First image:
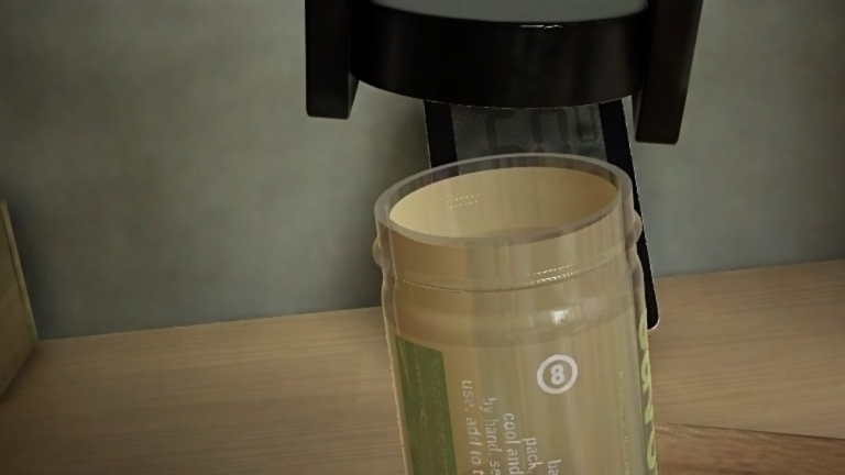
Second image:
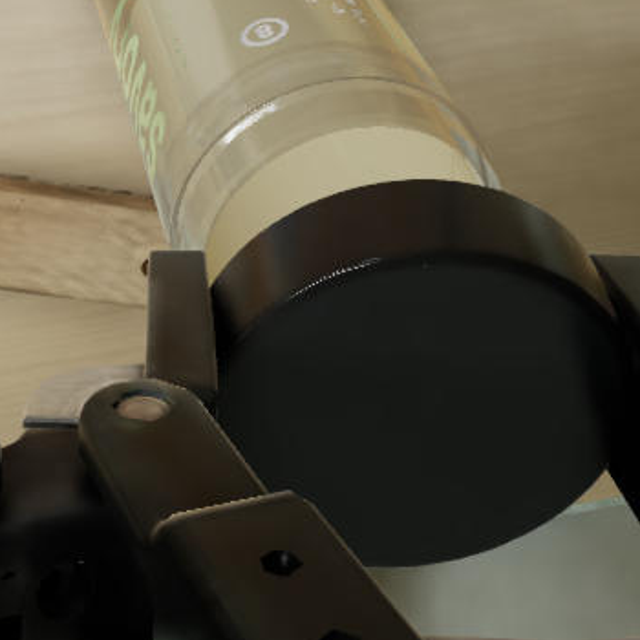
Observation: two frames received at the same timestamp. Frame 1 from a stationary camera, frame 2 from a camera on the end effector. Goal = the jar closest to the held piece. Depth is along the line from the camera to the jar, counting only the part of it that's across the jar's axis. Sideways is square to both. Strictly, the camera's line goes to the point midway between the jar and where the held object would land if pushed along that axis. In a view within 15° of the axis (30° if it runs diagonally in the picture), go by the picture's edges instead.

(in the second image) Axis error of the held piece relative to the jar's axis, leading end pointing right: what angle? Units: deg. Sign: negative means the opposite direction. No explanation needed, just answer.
8
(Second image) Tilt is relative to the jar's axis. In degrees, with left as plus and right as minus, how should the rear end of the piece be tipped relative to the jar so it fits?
-8°
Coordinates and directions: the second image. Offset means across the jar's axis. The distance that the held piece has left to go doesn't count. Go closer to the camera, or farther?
Farther.
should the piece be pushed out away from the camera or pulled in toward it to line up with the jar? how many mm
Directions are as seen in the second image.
pushed out away from the camera, 3.9 mm
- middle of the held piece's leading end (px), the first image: x=497, y=69
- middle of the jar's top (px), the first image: x=502, y=193
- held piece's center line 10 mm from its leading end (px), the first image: x=500, y=10
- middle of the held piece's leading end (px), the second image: x=397, y=347
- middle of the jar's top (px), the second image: x=350, y=254
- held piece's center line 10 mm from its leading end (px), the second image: x=412, y=406
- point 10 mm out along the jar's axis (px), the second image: x=372, y=300
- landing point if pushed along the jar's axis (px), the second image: x=341, y=234
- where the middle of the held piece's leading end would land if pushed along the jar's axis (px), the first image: x=510, y=200
